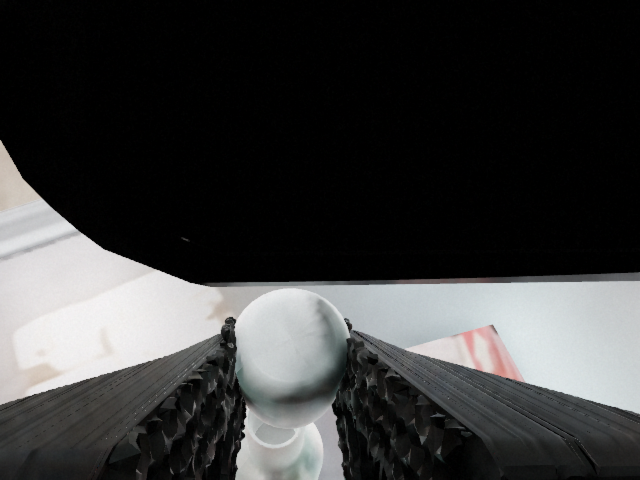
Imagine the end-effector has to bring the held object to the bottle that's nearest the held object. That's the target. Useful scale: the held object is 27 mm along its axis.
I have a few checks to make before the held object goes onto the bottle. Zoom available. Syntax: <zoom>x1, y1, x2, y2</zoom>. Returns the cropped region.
<zoom>170, 260, 390, 480</zoom>
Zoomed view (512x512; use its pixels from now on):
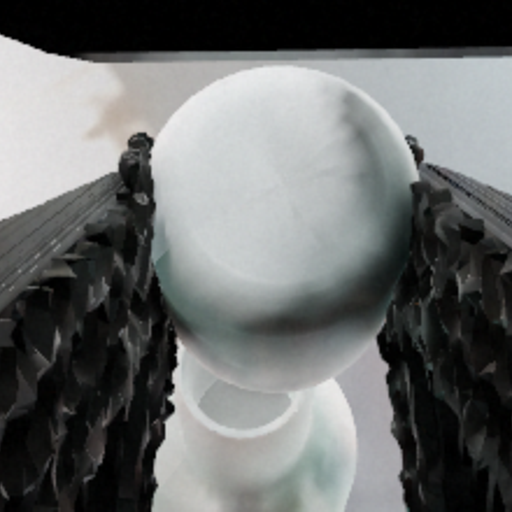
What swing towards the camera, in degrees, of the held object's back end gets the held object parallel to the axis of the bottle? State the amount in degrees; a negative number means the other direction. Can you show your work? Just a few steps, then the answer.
If it were straight, the held object would be seen about 21° from end-on
It's seen about 15° from end-on
Its back end leans 21 - 15 = 6° closer to the camera, so its leading end points farther from the camera
Answer: -6
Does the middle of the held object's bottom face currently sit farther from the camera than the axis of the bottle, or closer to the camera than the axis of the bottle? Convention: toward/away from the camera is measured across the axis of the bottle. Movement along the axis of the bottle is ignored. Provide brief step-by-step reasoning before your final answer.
Leading end at [277, 271], bottle at [244, 369]
Gap along the axis ≈ 39.1 mm
Pushed straight on, it lands at [270, 385]
Its miss has a component of 15.6 px closer to the camera
Scale that way ≈ 7.91 px/mm
Offset = 15.6 / 7.91 = 2.0 mm
Answer: closer
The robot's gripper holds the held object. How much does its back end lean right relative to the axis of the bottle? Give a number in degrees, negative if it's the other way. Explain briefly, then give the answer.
Leading end at [277, 271]
20 mm back along its center line: [280, 210]
If it were straight, that would be at [283, 186]
The difference has a component of 1.8 px left
At about 11.43 px/mm, that's 1.8 / 11.43 = 0.2 mm
Its back end leans asin(0.2 / 20) = 1° that way, so its leading end points right
Answer: -1
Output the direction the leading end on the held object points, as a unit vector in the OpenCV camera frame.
[-0.07, 0.50, 0.86]
